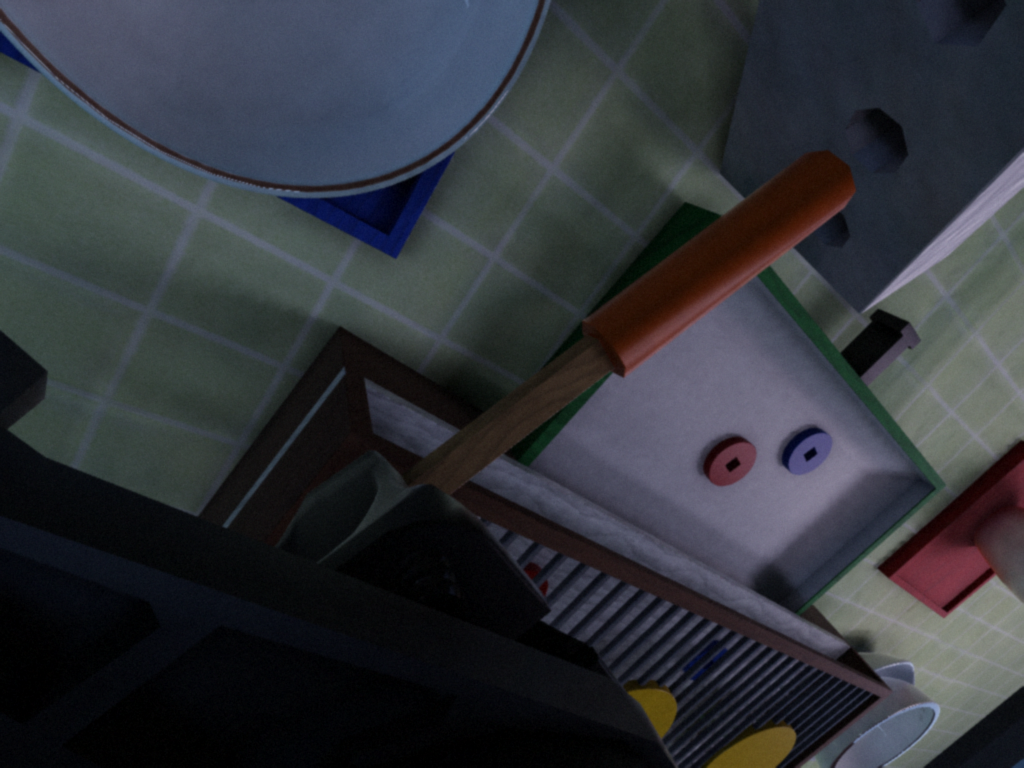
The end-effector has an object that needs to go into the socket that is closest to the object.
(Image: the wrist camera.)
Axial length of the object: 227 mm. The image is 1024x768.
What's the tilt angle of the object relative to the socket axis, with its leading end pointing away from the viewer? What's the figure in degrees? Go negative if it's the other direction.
+8

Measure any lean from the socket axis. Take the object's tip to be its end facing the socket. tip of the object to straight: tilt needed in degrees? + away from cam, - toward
-8°

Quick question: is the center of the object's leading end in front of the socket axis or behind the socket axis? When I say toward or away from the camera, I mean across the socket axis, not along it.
In front
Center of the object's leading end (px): (826,179)
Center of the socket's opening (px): (875,141)
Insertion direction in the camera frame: [0.83, -0.56, -0.03]
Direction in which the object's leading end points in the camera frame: [0.79, -0.60, 0.10]
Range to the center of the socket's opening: 18.8 cm
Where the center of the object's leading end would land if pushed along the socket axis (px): (893,133)
